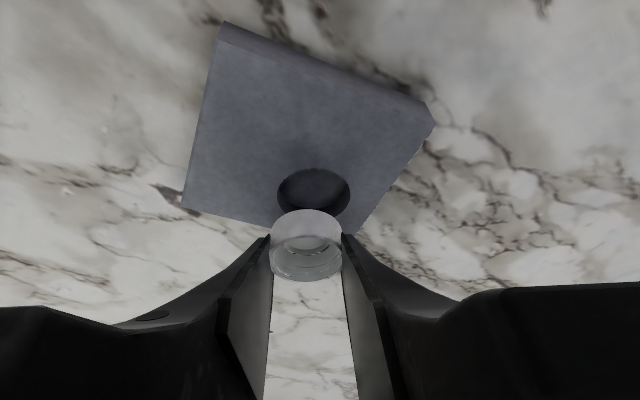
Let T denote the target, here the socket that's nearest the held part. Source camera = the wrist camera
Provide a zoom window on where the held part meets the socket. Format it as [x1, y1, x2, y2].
[240, 140, 390, 290]
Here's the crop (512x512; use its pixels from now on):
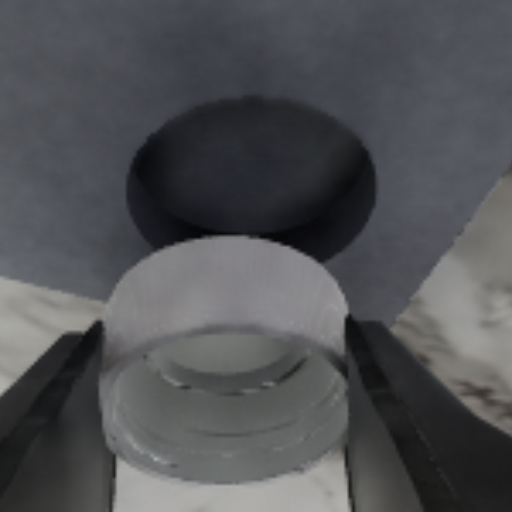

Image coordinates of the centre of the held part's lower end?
[226, 316]

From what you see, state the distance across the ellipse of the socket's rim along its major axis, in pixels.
251 px

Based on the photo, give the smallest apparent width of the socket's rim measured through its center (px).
183 px

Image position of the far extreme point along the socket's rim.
[253, 280]

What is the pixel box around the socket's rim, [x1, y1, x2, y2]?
[126, 97, 377, 280]

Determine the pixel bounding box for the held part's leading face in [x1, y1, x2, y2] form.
[105, 230, 346, 390]

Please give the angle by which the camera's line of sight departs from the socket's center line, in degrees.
43°

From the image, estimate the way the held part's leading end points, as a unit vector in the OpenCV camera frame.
[-0.05, -0.68, 0.73]

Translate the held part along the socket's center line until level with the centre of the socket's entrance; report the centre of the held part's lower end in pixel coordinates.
[225, 239]

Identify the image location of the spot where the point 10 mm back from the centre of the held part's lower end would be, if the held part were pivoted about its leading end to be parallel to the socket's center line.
[227, 380]

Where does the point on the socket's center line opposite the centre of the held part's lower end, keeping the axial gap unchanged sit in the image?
[254, 272]

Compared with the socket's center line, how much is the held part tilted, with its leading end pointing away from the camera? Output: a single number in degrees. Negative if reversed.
0

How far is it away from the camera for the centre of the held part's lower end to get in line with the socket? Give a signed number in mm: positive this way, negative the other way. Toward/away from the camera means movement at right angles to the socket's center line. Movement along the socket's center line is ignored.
-7.8

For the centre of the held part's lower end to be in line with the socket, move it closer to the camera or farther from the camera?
closer
